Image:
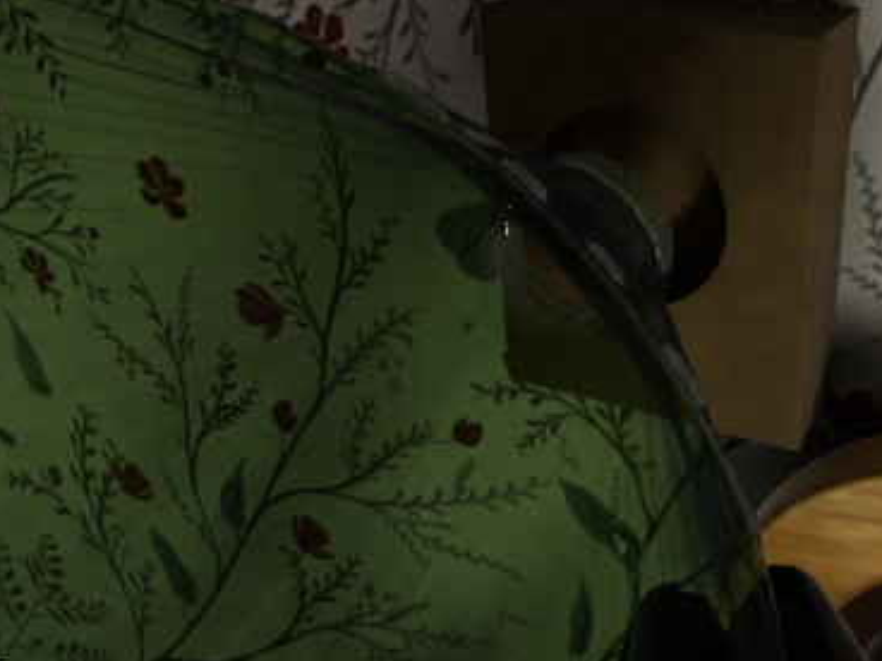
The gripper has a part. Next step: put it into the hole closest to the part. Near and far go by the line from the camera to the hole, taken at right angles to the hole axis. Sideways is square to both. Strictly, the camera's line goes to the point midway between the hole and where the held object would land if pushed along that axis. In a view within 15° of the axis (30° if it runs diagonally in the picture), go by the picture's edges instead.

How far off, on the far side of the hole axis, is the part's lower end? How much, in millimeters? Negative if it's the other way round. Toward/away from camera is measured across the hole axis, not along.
4

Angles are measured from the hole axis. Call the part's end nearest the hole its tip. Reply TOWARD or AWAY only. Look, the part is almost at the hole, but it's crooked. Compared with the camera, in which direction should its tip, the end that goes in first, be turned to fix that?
TOWARD

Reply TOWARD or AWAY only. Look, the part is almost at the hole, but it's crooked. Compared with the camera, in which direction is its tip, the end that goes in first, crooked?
AWAY
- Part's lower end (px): (587, 239)
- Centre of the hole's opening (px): (625, 209)
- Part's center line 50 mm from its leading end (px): (411, 395)
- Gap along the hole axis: 7 mm
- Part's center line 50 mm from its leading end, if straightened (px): (379, 408)
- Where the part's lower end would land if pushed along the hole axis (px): (608, 222)
